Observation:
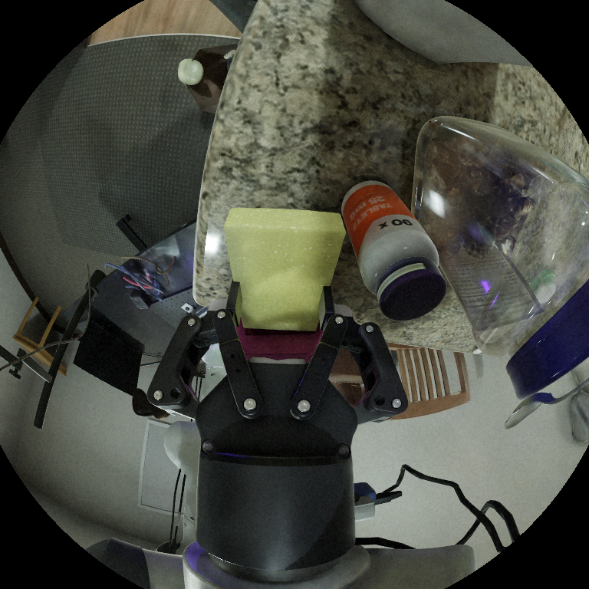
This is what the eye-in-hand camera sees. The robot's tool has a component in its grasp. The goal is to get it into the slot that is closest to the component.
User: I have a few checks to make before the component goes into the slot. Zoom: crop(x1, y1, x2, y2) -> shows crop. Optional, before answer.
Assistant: crop(190, 200, 380, 390)
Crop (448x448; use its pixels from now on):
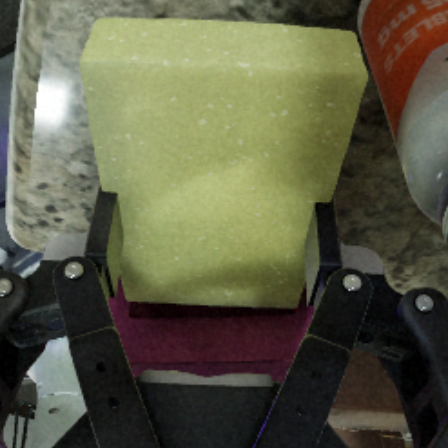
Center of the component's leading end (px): (212, 285)
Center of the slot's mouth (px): (213, 294)
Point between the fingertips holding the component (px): (217, 179)
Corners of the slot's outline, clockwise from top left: (133, 275), (296, 270), (300, 314), (127, 319)
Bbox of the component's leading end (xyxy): [125, 259, 297, 310]
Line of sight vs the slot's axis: 33°
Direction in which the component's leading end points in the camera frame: [-0.08, 0.61, 0.79]
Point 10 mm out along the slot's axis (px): (210, 281)
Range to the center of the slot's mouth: 21.9 cm
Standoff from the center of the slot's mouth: 4.7 mm
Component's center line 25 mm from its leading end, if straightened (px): (204, 247)
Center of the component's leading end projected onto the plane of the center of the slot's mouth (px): (213, 291)

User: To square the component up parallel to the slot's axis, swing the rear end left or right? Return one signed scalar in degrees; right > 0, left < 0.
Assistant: -7

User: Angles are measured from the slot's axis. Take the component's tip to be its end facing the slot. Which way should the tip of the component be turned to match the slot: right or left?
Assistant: Right

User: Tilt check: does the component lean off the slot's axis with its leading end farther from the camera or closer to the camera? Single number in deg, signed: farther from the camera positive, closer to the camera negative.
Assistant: 5

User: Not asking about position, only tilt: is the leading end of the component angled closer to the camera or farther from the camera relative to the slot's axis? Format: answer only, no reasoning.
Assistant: Farther
